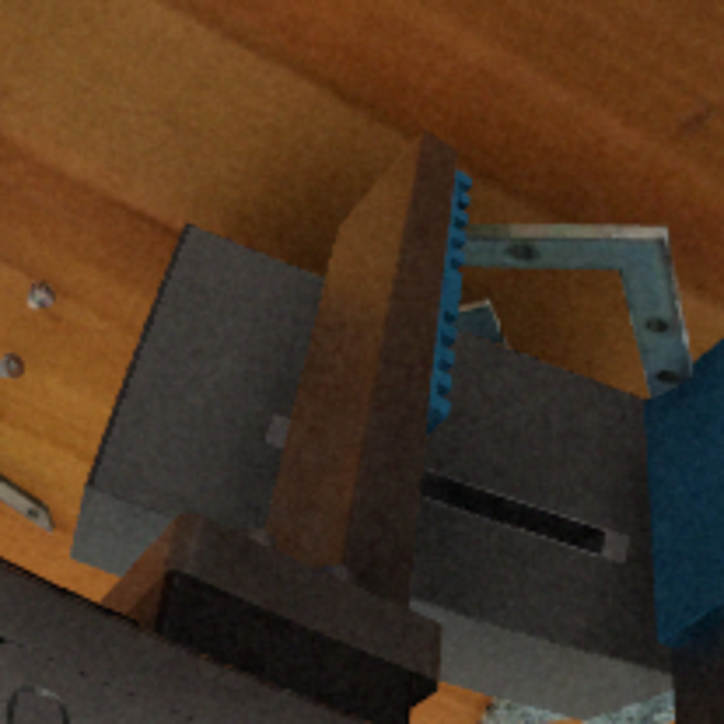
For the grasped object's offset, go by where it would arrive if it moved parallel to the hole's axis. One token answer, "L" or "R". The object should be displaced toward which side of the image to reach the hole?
L
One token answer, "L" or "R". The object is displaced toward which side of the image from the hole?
R
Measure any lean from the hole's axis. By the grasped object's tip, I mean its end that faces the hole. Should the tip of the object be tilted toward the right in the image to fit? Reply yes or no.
yes
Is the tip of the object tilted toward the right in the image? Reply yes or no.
no
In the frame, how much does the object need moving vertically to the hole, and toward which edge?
21.0 mm, toward the bottom edge
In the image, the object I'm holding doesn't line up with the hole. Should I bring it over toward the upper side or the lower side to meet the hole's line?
lower
